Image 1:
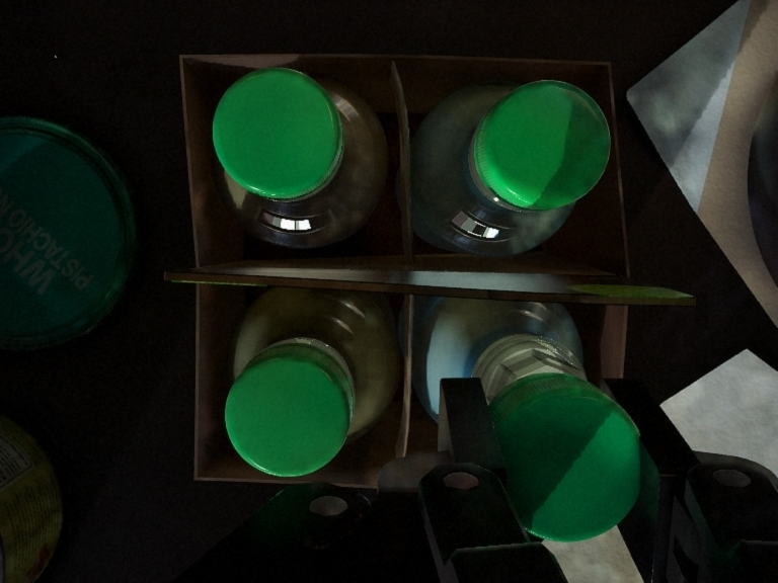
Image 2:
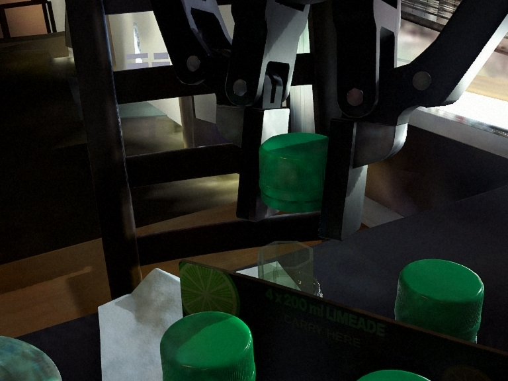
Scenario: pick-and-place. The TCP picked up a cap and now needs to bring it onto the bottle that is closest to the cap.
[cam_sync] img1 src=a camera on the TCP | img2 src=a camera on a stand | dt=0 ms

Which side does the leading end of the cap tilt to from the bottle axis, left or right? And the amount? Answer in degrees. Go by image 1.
Right, 1°

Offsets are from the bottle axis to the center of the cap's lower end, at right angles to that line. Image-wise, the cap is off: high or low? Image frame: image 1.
Low

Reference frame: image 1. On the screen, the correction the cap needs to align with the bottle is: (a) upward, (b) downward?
(a) upward

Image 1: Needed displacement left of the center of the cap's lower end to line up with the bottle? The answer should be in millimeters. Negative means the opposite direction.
-4.7

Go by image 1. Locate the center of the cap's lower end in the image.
(547, 441)

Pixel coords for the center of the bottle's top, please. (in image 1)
(547, 408)

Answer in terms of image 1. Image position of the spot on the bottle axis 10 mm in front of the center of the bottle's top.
(557, 418)

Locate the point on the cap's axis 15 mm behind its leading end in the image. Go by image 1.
(564, 461)

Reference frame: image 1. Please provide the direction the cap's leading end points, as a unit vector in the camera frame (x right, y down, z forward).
[-0.02, -0.05, 1.00]

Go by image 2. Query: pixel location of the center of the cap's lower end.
(298, 196)

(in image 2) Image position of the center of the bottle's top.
(285, 254)

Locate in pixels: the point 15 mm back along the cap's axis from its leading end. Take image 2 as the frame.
(298, 154)

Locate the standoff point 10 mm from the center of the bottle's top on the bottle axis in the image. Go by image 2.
(284, 228)

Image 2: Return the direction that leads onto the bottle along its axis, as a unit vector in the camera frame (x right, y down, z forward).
[0.04, 0.91, 0.40]

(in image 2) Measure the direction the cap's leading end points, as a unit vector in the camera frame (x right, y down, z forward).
[0.04, 0.91, 0.42]

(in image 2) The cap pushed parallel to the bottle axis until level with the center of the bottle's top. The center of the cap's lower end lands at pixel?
(299, 254)

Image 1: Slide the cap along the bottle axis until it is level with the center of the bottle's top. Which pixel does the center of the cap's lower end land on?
(524, 416)

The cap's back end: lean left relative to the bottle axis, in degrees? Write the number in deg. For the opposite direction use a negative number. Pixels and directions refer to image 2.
0
